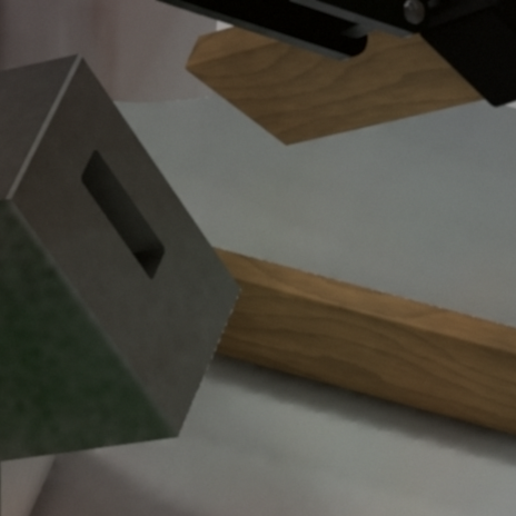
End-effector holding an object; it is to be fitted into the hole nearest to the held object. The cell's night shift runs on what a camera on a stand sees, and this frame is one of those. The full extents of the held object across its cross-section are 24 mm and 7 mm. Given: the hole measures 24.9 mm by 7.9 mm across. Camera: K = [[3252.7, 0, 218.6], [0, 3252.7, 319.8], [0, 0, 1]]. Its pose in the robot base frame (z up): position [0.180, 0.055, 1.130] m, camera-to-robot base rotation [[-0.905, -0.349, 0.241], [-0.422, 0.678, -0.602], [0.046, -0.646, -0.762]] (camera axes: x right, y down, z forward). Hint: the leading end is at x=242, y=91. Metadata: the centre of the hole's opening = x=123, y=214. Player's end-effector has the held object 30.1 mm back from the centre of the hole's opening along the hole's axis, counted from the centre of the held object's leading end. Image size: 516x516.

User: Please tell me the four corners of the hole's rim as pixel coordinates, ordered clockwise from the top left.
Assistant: x=95, y=147, x=166, y=249, x=151, y=281, x=79, y=179

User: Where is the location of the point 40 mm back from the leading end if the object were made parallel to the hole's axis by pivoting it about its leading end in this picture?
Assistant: x=451, y=48

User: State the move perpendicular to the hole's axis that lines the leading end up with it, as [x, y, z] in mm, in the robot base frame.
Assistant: [-8.9, 6.9, -12.4]

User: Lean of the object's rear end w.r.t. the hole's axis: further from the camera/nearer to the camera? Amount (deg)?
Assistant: Nearer, 20°

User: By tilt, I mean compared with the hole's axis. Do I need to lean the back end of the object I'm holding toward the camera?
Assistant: No.

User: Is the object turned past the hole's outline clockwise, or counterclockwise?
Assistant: counterclockwise

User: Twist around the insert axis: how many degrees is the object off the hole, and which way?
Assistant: 10°, counterclockwise

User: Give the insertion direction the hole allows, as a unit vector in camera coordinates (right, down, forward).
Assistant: [-0.82, 0.13, 0.55]

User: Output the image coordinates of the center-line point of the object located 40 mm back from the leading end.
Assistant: x=395, y=51

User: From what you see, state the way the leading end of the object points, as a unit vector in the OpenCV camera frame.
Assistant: [-0.59, 0.10, 0.80]

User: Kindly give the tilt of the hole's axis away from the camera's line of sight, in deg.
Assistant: 55°

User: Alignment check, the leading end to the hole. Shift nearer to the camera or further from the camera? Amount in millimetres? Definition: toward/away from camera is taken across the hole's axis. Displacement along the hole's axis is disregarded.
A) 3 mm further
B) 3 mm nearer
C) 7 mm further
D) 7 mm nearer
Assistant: A

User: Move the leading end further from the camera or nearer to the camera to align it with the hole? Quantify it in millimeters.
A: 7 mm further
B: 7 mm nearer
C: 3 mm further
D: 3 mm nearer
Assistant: C

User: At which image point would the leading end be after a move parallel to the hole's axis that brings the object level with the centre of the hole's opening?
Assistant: x=96, y=121

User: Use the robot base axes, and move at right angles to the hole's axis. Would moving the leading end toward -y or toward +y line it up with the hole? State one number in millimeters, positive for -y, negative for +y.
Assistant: -7

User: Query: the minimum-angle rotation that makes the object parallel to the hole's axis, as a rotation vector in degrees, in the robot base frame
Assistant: [10, -12, 13]
